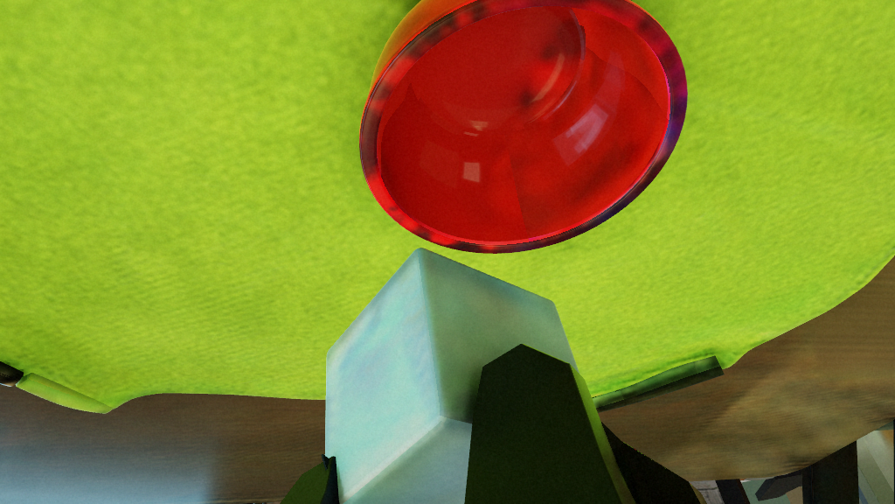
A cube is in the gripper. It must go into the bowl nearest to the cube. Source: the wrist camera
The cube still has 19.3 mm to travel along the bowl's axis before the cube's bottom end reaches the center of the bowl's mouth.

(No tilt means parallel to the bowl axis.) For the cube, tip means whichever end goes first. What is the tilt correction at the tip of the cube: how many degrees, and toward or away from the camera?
5° toward the camera
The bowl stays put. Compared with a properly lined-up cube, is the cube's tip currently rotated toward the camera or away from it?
The tip is rotated 5° away from the camera.
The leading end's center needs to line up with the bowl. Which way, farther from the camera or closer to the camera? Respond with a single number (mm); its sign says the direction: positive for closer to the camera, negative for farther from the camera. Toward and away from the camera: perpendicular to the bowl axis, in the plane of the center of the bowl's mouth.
11.5
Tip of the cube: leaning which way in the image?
Left
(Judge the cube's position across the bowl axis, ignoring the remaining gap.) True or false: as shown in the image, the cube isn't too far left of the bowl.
False
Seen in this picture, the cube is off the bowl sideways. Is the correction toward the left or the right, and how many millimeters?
Toward the right, 16.8 mm
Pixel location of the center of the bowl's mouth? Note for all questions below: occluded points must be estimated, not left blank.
x=523, y=149
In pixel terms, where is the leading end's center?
x=439, y=324
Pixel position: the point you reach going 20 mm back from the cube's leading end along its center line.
x=461, y=460
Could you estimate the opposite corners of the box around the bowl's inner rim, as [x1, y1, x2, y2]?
[377, 7, 670, 245]
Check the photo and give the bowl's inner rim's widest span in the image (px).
302 px
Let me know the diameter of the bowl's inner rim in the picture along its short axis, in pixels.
226 px
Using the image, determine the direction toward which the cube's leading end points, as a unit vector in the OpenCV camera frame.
[-0.14, -0.70, 0.70]
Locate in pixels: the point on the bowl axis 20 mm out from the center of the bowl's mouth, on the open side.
x=555, y=254
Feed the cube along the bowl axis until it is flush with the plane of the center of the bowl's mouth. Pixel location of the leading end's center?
x=427, y=224
